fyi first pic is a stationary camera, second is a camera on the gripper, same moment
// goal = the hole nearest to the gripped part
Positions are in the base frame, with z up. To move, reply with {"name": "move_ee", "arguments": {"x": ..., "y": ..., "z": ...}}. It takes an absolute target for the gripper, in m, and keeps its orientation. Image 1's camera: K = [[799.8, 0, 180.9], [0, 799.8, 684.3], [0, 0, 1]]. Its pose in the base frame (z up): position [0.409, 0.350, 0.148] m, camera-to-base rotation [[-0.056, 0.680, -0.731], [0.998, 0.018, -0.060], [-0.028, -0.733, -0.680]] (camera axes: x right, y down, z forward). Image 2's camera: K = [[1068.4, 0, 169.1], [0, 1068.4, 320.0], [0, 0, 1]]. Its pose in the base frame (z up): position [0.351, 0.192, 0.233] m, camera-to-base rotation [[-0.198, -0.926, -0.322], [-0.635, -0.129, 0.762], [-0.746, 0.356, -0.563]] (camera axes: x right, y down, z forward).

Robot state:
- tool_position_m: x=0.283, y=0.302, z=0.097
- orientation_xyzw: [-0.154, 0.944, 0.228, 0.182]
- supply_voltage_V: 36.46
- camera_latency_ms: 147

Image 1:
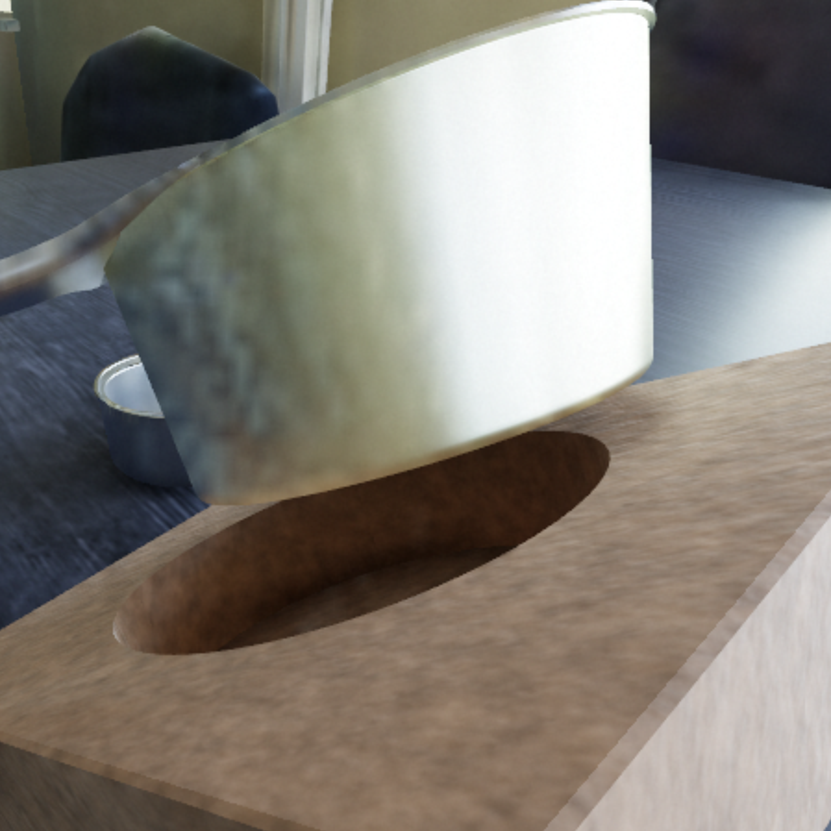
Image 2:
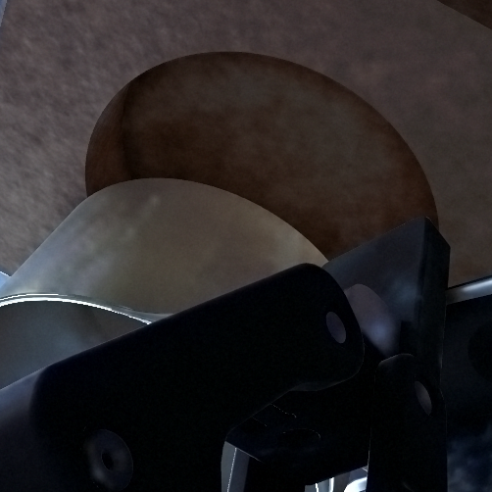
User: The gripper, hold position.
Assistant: {"name": "move_ee", "arguments": {"x": 0.283, "y": 0.302, "z": 0.097}}
